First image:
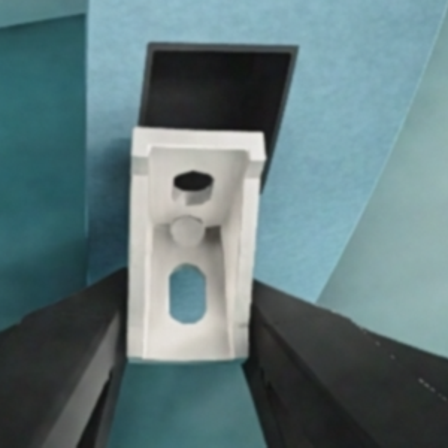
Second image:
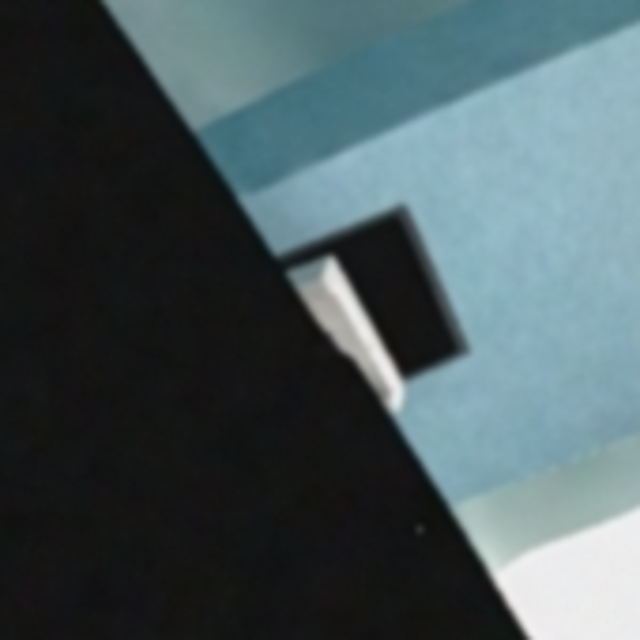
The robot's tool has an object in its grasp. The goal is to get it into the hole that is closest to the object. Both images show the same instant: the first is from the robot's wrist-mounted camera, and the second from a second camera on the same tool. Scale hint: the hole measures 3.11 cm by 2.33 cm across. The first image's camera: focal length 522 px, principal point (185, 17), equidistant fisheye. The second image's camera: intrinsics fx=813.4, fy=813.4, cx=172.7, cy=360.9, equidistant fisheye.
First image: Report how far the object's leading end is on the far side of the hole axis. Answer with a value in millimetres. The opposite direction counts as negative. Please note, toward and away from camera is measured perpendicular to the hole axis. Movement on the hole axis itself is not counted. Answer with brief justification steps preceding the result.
The first image: leading end at (191, 180), hole at (210, 130)
The second image: leading end at (265, 359), hole at (316, 334)
Let g be the gap along the axis, d the offset away from the first image's camera, and s the offset to the right in the first image
s ≈ -5.1 mm
In the first image it looks 7.2 mm out along the axis: 0.67 g + 0.74 d + 0.03 s = 7.2
In the second image it looks -6.3 mm across the axis (right is positive): -0.8 d + 0.6 s = -6.3
Solving: g = 6.5 mm, d = 4.0 mm
Answer: +4.0
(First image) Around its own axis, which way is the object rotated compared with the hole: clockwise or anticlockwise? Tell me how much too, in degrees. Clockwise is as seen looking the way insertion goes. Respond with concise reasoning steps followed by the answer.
Across its leading end, its midline runs from (130, 177) to (250, 181)
Matched to the hole, that would run from (130, 175) to (250, 183)
So it's rolled about 4° anticlockwise
Answer: 4° anticlockwise
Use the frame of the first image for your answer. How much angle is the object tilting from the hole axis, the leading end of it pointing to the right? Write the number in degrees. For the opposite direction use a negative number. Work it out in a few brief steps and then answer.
Leading end at (191, 180)
20 mm back along its center line: (192, 295)
If it were straight, that would be at (212, 281)
The difference has a component of 24.4 px to the left
At about 7.17 px/mm, that's 24.4 / 7.17 = 3.4 mm
Its back end leans asin(3.4 / 20) = 10° that way, so its leading end points to the right
Answer: +10
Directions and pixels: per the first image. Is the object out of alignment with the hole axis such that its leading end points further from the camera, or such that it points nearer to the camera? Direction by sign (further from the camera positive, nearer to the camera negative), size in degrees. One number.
-11
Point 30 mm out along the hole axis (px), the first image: (252, 279)
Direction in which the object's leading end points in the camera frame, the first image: [0.00, -0.65, 0.76]
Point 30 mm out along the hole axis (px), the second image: (333, 509)
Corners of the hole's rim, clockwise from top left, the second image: (163, 313), (395, 209), (461, 355), (249, 439)
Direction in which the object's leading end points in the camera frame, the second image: [0.33, -0.57, 0.75]
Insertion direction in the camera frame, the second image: [0.08, -0.59, 0.80]
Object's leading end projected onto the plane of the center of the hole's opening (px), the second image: (265, 329)
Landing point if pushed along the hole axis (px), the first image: (185, 153)
